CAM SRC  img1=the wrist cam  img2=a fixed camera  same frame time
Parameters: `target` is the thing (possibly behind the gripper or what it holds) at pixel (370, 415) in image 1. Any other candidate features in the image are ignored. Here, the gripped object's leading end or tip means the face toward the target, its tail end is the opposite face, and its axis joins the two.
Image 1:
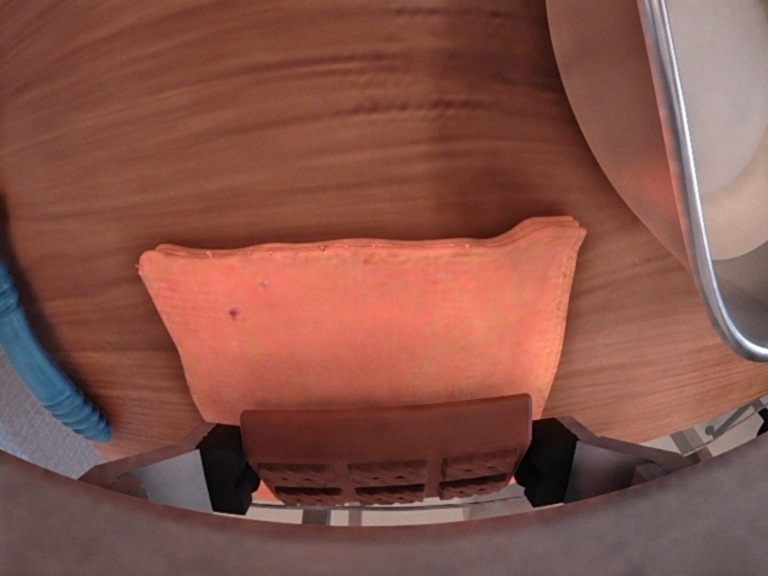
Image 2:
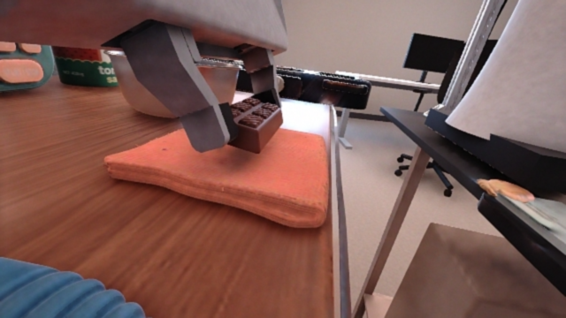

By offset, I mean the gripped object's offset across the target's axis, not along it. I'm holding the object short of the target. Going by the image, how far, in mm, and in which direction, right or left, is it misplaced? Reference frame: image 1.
4.6 mm, right
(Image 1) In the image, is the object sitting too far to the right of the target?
Yes
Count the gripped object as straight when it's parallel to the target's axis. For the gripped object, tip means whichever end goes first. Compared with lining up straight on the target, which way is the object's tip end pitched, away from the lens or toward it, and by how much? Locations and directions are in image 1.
Toward the lens, 8°
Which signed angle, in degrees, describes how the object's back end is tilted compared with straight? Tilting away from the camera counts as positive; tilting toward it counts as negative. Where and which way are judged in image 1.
+8°
